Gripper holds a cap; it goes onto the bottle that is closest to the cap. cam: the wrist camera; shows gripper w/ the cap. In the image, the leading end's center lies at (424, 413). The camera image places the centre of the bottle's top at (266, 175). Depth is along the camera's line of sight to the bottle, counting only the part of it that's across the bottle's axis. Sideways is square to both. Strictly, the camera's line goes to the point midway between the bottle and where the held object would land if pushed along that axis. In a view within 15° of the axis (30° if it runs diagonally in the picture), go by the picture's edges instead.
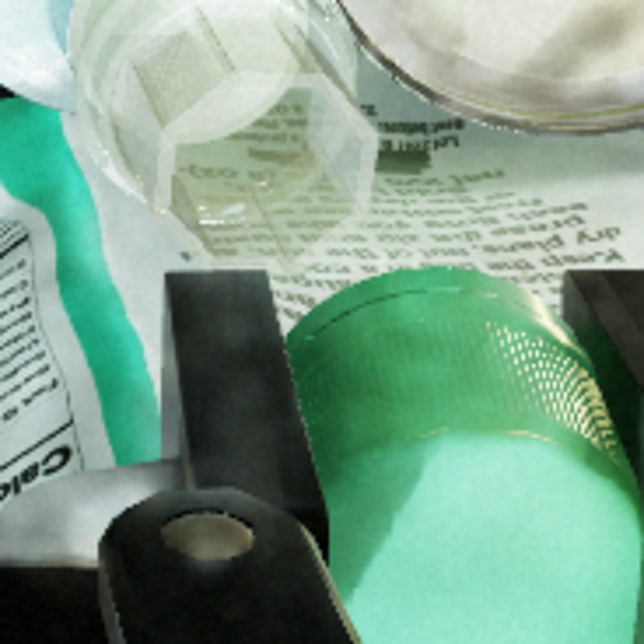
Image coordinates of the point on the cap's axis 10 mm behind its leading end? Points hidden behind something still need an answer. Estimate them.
(447, 495)

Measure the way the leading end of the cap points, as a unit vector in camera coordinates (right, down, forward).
[0.01, -0.37, 0.93]

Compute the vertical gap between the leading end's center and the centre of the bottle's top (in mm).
33

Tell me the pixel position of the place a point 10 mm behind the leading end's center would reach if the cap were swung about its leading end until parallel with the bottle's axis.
(468, 491)

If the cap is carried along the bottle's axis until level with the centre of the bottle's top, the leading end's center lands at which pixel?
(310, 211)

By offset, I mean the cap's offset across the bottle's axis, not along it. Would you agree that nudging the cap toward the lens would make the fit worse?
No

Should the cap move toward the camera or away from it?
toward

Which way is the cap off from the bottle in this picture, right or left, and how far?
Right, 2 mm

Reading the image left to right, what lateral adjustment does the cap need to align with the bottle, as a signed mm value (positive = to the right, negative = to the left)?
-2 mm
